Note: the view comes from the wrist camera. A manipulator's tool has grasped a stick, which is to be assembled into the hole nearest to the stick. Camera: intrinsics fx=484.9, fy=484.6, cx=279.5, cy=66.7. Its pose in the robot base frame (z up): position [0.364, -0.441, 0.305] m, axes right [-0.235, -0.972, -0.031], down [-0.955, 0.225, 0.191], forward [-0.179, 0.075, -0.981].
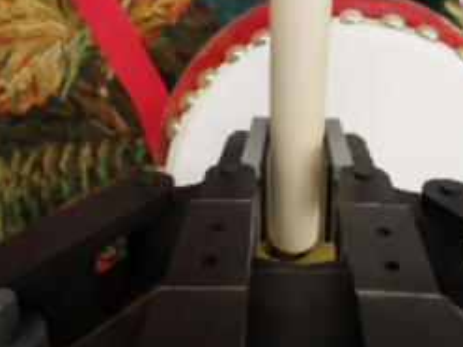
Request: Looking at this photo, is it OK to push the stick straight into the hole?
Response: Not yet. Swing the stick's tail end 13° toward the viewer, pivoting on its leading end. Move the stick 2 mm to the left and 4 mm away from the viewer. Then push it straight in.

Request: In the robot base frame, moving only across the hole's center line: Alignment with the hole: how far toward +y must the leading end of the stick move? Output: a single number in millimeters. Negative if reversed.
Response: 2

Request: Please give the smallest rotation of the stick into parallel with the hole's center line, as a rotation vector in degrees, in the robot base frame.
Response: [-4, -13, 1]

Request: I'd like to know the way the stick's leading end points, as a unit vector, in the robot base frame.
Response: [-0.95, 0.25, -0.17]

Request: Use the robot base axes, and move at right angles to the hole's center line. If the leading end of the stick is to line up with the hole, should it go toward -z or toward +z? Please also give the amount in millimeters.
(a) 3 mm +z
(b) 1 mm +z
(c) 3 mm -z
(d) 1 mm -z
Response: c

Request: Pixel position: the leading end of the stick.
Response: (293, 238)

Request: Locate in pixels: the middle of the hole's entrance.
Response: (287, 235)

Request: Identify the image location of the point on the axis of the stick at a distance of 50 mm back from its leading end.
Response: (297, 92)

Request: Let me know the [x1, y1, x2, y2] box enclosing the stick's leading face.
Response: [269, 222, 317, 255]

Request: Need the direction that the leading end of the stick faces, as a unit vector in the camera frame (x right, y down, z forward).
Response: [-0.02, 0.94, 0.35]

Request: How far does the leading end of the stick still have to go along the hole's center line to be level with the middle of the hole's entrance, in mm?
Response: 3 mm

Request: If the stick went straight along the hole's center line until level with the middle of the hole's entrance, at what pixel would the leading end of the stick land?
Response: (293, 245)
